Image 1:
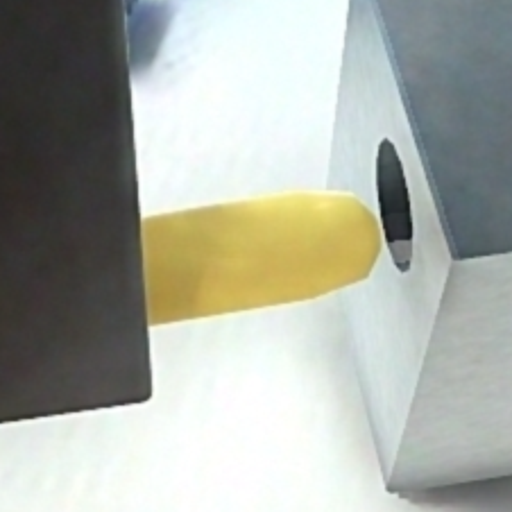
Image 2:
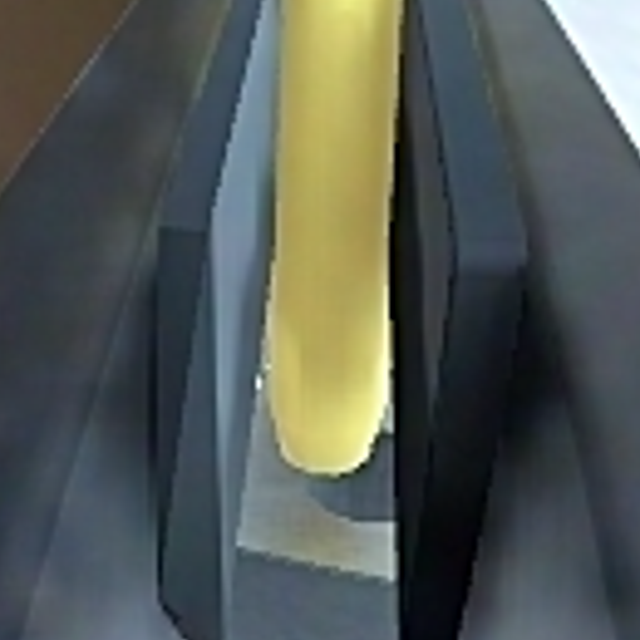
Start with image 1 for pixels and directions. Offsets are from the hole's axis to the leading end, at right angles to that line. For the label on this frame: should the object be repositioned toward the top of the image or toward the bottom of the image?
Top
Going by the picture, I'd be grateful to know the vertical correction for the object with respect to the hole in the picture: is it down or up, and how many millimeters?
Up, 3 mm
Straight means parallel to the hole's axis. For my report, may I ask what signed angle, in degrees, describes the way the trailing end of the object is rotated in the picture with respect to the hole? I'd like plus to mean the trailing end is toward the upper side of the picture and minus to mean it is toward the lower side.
-2°
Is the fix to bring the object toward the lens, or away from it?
Away from the lens, 5 mm.
